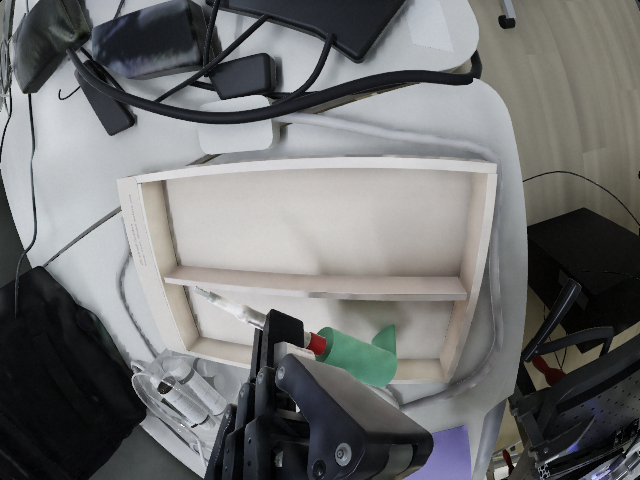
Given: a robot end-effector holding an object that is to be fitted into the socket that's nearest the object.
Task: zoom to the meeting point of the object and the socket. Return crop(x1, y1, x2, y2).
crop(280, 300, 380, 400)
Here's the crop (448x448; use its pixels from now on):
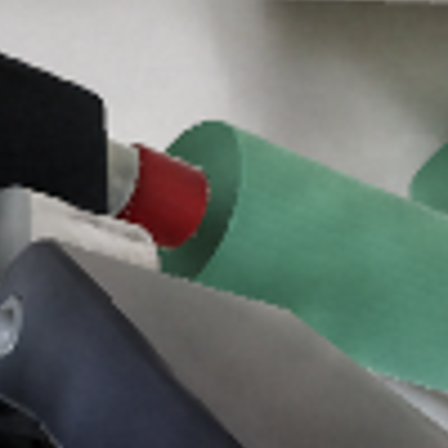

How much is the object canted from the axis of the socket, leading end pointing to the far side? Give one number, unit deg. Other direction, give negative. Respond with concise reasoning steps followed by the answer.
If it were straight, the object would be seen about 60° from end-on
It's seen about 61° from end-on
Its back end leans 61 - 60 = 1° to the far side, so its leading end points to the near side
Answer: -1

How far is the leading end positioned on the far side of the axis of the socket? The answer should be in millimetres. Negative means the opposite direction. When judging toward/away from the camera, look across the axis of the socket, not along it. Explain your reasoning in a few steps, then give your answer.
Leading end at (191, 211), socket at (181, 208)
Gap along the axis ≈ 2.4 mm
Pushed straight in, it lands at (205, 217)
Its miss has a component of 26.1 px to the near side
Scale that way ≈ 3.61 px/mm
Offset = 26.1 / 3.61 = 7.2 mm
Answer: -7.2

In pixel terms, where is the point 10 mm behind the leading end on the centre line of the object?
(128, 187)

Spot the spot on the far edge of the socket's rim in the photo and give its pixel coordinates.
(160, 200)

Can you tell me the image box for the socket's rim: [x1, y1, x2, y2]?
[154, 165, 209, 251]

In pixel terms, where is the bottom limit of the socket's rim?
(163, 250)
